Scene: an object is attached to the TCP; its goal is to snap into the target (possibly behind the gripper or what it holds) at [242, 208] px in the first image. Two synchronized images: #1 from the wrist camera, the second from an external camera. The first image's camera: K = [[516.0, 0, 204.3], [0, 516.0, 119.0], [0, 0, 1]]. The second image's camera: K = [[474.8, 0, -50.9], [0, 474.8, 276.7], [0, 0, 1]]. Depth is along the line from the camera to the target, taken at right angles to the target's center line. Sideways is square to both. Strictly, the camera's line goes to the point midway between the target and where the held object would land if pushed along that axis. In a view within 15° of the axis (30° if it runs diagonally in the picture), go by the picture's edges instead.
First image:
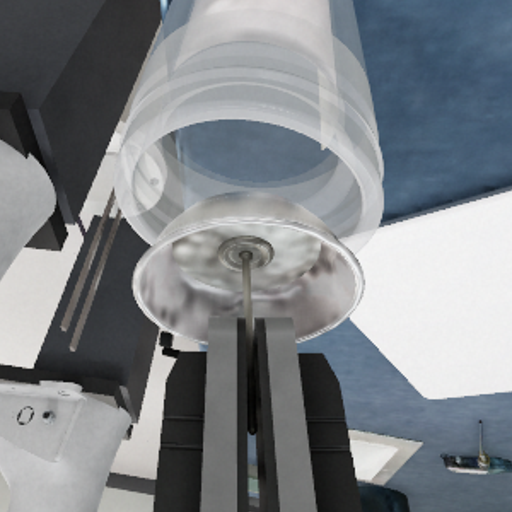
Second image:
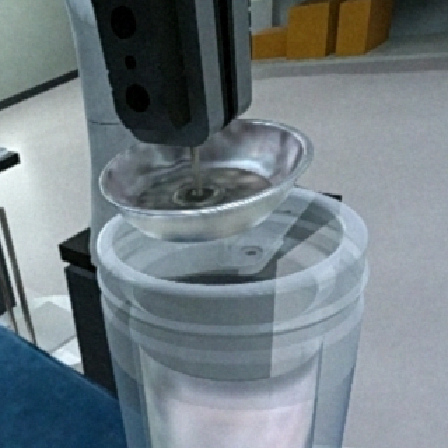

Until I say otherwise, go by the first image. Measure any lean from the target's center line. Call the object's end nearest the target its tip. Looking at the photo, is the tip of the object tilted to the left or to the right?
To the left.
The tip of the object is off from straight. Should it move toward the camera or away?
toward
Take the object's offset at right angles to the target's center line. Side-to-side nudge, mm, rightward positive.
-1.2 mm
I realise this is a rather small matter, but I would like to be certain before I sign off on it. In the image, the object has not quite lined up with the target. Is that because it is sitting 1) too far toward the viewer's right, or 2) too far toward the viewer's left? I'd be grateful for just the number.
1
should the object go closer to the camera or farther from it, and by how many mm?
closer to the camera, 3.5 mm
